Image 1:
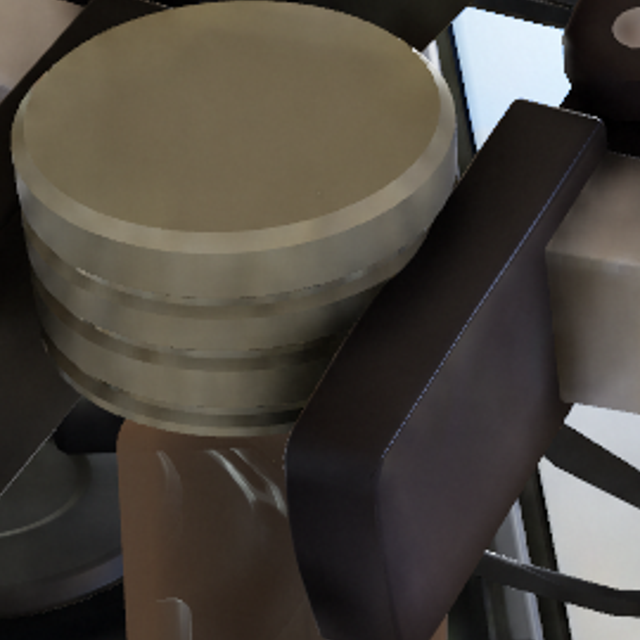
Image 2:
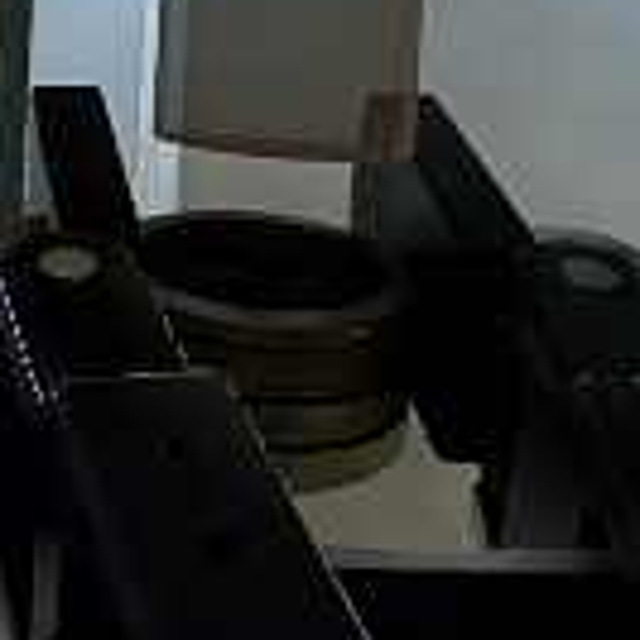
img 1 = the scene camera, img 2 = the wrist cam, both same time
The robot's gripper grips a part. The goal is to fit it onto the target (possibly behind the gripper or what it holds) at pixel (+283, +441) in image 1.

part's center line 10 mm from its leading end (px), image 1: [241, 192]
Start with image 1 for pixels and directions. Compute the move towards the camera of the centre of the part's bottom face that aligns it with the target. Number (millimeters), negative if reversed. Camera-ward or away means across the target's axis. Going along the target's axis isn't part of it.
-1.0
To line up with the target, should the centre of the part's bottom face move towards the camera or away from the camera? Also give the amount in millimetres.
1.0 mm away
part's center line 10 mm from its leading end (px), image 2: [251, 356]
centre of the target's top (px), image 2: [281, 141]
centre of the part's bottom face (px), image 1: [253, 305]
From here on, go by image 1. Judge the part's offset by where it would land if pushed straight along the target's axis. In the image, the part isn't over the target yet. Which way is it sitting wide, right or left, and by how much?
Left, 2.0 mm
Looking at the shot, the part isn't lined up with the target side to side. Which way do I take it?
Right
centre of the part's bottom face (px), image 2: [258, 261]
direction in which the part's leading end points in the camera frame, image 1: [-0.01, 0.74, 0.67]
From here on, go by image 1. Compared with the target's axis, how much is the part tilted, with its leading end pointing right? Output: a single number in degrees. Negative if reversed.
+4
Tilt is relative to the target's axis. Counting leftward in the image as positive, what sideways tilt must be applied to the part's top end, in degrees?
-4°
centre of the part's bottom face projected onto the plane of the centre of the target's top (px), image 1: [257, 448]
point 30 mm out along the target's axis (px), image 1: [276, 76]
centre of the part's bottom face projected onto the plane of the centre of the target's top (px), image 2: [264, 137]
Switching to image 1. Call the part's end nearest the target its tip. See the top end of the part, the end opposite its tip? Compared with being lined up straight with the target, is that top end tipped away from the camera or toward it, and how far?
Toward the camera, 8 degrees.
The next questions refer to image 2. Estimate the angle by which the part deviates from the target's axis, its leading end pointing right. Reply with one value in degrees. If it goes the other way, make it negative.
+1
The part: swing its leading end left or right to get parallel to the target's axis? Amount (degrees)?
1° left
